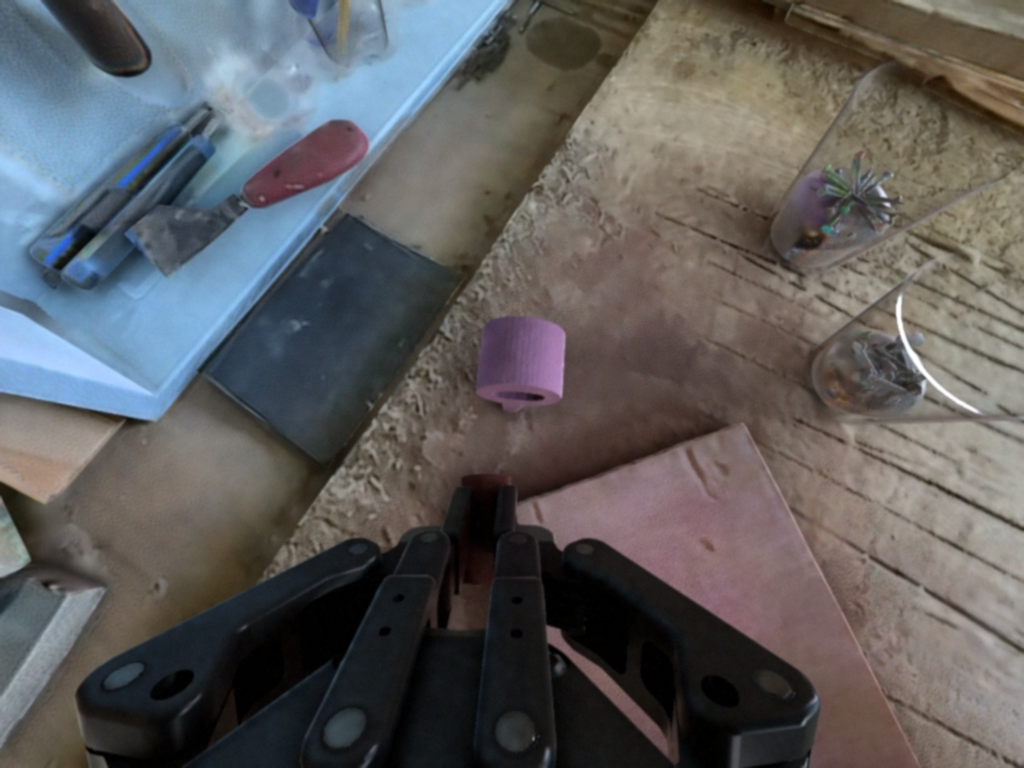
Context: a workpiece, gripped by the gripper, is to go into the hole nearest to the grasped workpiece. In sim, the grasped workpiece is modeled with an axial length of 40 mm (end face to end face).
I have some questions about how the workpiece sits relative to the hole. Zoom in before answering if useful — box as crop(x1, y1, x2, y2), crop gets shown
crop(330, 320, 640, 630)
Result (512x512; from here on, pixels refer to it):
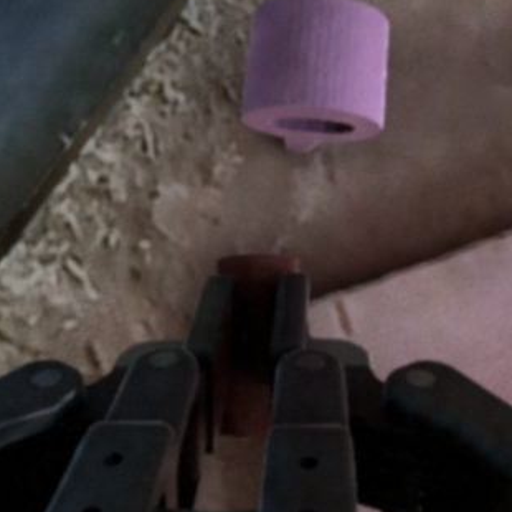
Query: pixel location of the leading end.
[257, 256]
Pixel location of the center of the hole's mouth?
[311, 125]
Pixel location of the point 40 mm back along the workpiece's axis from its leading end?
[253, 435]
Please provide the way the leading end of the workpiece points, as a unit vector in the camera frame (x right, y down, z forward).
[0.00, -0.95, 0.32]
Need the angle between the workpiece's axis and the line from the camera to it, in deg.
84°
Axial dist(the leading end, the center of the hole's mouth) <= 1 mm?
No
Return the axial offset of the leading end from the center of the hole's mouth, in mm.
35.9 mm
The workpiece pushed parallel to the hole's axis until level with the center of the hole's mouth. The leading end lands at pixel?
[271, 115]
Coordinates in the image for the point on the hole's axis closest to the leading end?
[299, 261]
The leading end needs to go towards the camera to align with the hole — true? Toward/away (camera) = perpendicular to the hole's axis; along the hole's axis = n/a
No
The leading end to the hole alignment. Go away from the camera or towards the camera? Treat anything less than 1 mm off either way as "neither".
Away
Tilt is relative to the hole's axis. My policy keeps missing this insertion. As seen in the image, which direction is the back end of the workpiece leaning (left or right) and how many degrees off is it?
Right, 5 degrees
